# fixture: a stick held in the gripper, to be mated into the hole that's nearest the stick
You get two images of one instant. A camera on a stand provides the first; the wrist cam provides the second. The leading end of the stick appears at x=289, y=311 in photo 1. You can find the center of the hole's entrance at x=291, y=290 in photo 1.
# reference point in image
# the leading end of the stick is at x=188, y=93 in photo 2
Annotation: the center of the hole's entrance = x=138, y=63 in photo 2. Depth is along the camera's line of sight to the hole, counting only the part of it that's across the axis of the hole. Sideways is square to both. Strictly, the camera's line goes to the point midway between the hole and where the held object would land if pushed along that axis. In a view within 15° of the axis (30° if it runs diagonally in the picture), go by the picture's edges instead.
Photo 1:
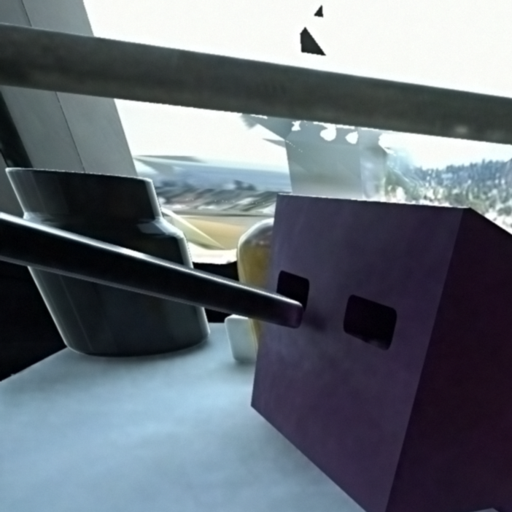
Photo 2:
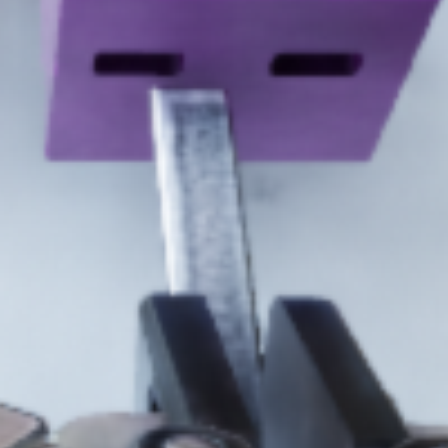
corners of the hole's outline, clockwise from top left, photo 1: x=279, y=269, x=310, y=279, x=305, y=314, x=275, y=300
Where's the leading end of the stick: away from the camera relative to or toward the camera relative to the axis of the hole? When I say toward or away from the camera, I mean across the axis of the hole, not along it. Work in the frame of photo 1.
toward
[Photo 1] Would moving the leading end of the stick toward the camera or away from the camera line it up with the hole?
away
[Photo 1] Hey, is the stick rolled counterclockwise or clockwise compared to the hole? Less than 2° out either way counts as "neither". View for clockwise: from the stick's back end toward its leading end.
neither
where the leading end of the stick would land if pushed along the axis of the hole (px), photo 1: x=307, y=315
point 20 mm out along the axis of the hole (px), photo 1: x=143, y=249
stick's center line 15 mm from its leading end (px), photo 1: x=174, y=280
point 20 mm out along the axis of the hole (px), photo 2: x=147, y=189
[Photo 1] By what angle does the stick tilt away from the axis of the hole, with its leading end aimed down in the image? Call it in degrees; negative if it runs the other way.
+1
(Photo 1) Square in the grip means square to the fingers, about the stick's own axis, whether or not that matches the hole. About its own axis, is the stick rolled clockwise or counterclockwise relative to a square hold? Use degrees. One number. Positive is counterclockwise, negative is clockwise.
+1
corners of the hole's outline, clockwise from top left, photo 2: x=95, y=51, x=185, y=52, x=180, y=75, x=91, y=75
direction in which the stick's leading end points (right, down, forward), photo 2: [0.01, -0.82, 0.57]
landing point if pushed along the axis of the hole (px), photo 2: x=186, y=75
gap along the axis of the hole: 2.9 mm
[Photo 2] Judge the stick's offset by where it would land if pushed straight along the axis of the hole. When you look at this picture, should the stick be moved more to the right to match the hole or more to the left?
left
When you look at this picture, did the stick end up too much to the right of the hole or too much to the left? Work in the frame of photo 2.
right
